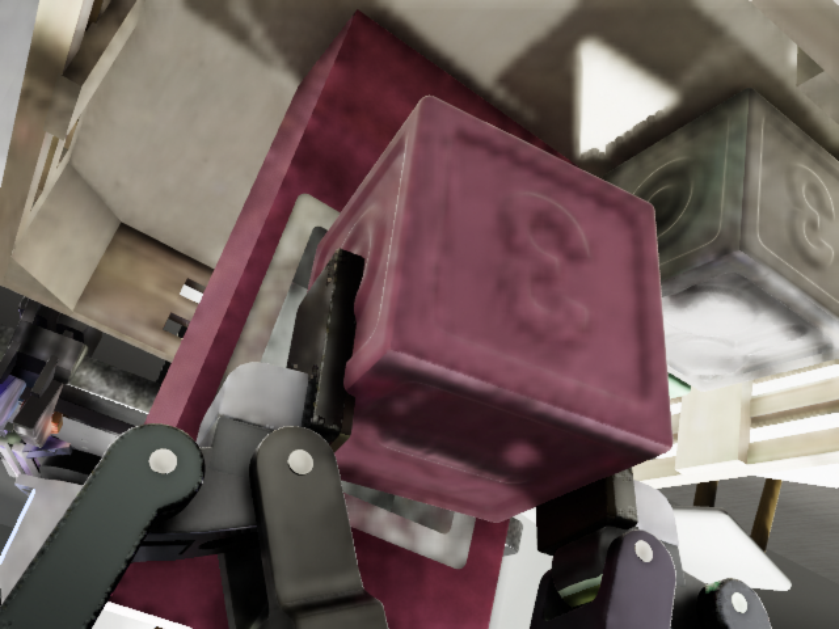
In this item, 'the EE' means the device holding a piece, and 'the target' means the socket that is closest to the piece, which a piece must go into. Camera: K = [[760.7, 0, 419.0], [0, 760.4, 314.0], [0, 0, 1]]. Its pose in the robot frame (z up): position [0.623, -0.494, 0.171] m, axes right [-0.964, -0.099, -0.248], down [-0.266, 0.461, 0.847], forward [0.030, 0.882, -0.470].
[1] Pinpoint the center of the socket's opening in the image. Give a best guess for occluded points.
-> (381, 377)

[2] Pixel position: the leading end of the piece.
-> (402, 381)

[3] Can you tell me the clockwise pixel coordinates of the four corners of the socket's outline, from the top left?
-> (315, 223), (497, 327), (448, 536), (228, 443)

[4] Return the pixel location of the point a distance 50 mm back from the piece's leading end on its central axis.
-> (531, 277)

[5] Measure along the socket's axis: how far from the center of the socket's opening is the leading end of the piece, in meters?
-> 0.0070 m

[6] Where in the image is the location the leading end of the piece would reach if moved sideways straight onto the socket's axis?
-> (396, 370)

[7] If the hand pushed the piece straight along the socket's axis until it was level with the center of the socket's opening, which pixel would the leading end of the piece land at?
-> (387, 388)

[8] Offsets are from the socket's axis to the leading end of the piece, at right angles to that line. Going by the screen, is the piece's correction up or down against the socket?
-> The correction is up on the screen.

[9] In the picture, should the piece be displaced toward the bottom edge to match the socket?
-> No

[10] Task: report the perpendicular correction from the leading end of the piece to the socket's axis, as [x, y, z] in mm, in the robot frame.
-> [2.1, -1.1, -1.7]

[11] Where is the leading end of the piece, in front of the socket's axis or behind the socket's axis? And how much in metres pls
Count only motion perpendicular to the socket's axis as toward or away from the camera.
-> behind, 0.0005 m

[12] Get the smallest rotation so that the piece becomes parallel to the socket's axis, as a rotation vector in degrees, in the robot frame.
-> [-6, 3, -6]

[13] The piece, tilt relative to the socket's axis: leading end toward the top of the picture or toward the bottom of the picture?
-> down

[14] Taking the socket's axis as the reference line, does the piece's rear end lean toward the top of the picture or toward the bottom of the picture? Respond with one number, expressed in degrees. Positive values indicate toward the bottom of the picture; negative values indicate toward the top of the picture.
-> -9.3

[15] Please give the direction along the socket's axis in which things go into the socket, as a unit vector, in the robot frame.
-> [0.46, 0.89, 0.00]

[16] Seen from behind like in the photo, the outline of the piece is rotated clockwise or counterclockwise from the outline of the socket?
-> counterclockwise

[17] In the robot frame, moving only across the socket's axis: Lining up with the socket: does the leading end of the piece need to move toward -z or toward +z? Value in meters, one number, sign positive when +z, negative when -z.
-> -0.0017
